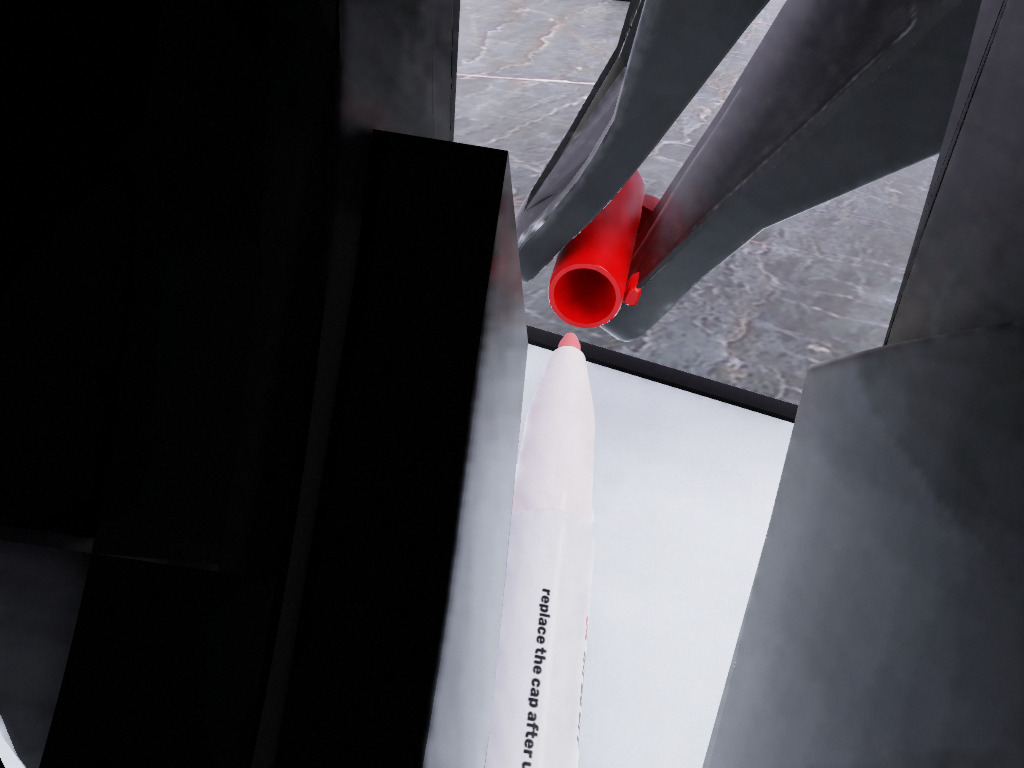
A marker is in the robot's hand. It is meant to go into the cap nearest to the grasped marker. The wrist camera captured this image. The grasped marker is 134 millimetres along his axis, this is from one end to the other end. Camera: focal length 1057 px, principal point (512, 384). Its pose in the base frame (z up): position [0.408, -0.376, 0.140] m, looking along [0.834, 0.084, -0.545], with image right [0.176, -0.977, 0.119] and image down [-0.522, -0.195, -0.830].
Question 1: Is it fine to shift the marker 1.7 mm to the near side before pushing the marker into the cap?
Not yet. That move goes the wrong way. Tilt the marker's rear end 5.4° left and 10.1° to the near side, pivoting on its leading end. Shift the marker 1.7 mm to the far side. Then guide it straight in.
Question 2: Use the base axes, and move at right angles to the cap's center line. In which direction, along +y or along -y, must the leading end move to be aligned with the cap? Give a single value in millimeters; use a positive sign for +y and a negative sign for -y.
-0.3
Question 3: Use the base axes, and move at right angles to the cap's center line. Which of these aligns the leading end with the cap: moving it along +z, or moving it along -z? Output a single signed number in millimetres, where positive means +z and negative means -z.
-1.7
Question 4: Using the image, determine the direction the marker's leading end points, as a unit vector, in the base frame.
[0.98, 0.08, 0.20]
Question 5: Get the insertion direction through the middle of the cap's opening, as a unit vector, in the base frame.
[1.00, 0.00, 0.02]
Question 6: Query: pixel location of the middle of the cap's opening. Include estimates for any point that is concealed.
(584, 296)
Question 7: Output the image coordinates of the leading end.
(571, 335)
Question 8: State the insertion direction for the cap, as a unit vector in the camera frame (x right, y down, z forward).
[0.18, -0.54, 0.83]
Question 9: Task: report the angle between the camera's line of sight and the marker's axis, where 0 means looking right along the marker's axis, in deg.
41.3
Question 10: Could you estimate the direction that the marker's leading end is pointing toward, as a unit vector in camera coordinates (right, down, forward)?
[0.12, -0.69, 0.72]
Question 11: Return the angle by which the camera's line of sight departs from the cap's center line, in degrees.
28.7
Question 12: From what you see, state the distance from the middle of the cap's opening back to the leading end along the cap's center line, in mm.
14.2
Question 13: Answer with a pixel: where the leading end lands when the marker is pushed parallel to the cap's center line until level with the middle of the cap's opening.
(584, 285)
